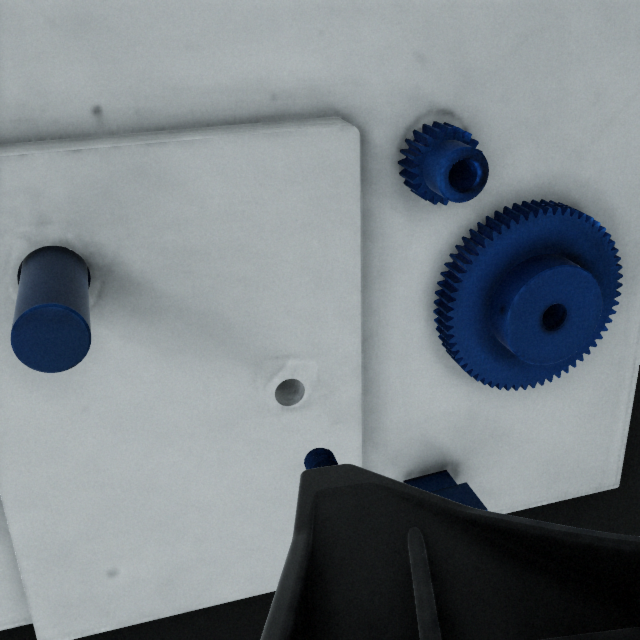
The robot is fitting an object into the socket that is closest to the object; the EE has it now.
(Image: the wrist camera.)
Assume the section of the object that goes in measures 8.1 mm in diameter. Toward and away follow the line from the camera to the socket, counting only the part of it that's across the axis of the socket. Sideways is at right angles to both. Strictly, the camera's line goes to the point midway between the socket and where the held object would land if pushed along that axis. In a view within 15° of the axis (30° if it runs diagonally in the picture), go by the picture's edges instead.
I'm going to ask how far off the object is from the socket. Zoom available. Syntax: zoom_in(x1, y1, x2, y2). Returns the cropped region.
zoom_in(230, 340, 390, 500)
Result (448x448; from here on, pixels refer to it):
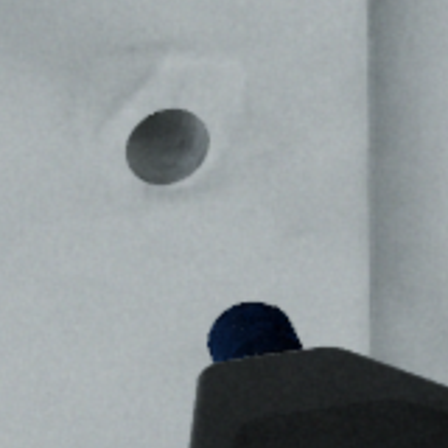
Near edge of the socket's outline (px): [151, 115]

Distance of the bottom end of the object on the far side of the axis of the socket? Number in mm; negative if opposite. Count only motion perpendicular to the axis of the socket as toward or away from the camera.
2.7

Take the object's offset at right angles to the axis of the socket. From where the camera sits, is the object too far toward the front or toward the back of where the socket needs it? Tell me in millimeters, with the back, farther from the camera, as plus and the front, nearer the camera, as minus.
+2.7 mm
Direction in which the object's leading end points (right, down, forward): [-0.20, -0.29, 0.94]
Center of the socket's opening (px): [168, 147]
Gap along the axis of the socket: 31.2 mm
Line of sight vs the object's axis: 29.7°
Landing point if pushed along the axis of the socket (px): [166, 173]
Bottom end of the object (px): [250, 338]

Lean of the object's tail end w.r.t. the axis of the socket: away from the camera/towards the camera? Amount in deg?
8.6° towards

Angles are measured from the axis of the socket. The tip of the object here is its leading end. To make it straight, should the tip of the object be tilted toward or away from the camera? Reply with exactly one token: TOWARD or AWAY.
TOWARD

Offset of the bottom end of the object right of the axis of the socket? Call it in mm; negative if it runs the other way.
-1.4

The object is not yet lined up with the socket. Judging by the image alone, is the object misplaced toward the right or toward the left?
Toward the left

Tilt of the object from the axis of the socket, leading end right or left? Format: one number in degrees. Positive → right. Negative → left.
2.0
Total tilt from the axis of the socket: 8.8°
